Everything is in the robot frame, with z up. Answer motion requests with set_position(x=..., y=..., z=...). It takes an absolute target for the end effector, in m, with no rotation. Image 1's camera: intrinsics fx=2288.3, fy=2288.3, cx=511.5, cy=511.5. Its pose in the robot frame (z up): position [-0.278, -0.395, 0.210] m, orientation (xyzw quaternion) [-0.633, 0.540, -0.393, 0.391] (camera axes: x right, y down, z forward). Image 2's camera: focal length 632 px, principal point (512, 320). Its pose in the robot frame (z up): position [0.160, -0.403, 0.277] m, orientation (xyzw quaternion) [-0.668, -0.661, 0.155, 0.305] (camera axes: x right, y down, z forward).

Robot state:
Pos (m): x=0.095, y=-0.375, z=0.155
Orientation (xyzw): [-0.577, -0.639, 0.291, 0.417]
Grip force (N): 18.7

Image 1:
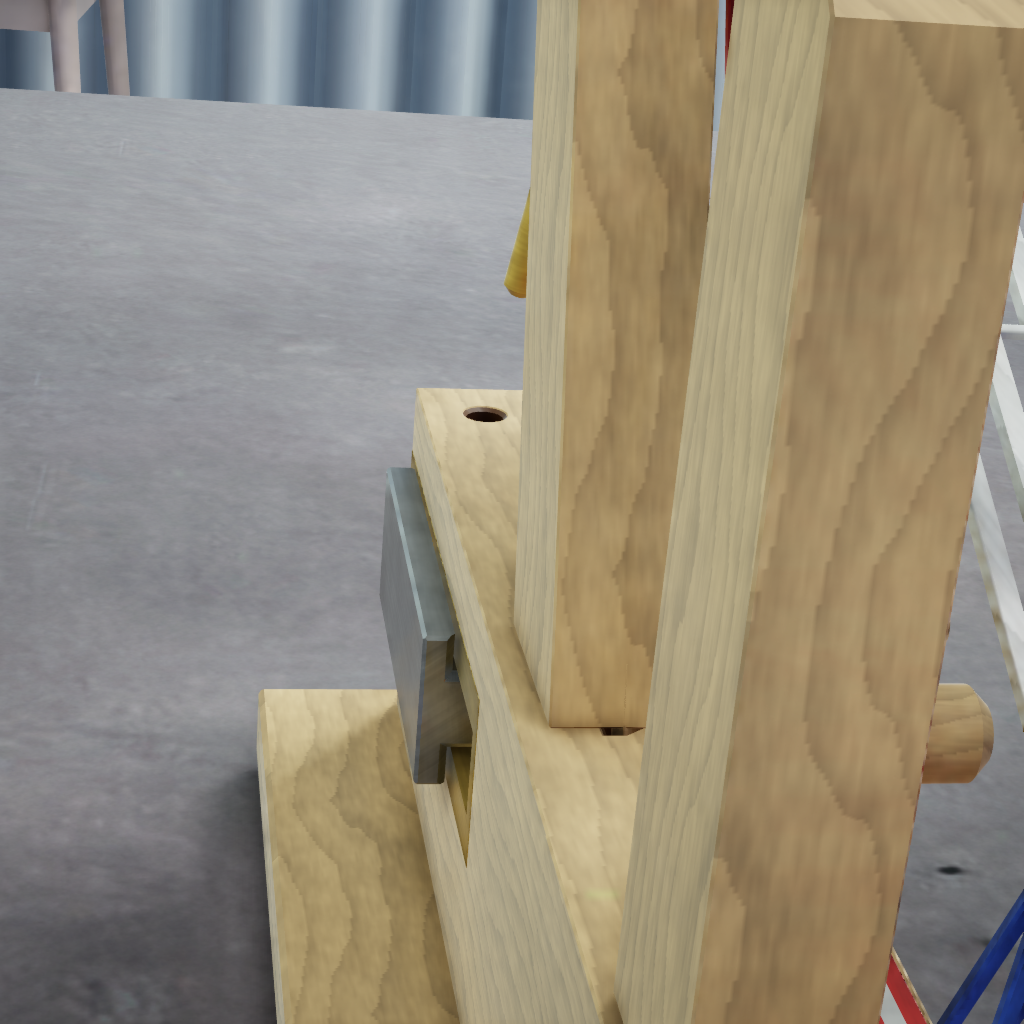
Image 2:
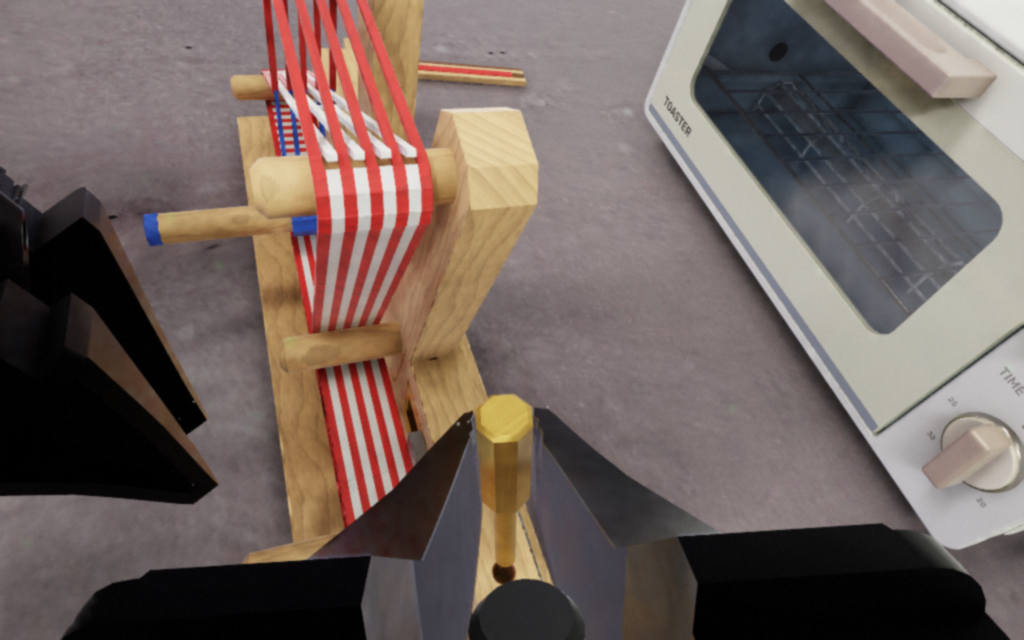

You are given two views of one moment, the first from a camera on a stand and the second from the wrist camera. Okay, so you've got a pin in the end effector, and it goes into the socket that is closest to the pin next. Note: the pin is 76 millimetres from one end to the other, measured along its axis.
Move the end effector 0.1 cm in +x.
set_position(x=0.096, y=-0.375, z=0.155)
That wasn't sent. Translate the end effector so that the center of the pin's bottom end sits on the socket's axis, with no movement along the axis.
set_position(x=0.092, y=-0.371, z=0.155)
